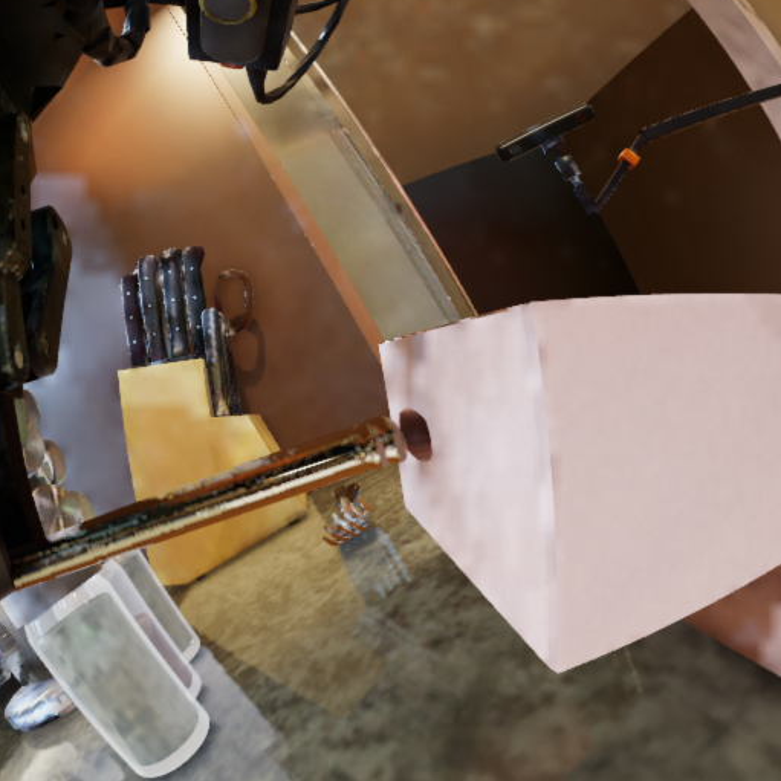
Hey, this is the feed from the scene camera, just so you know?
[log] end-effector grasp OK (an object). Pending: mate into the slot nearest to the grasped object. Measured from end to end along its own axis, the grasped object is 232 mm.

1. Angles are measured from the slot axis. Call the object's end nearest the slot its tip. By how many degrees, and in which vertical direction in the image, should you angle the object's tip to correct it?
7.1° down

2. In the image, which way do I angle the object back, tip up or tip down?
Tip down

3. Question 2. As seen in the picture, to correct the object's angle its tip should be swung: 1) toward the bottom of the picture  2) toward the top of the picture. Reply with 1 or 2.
1

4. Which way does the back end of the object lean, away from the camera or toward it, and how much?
Toward the camera, 5.1 degrees.

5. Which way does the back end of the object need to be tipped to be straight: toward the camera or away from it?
The back end needs to be tipped away from the camera.
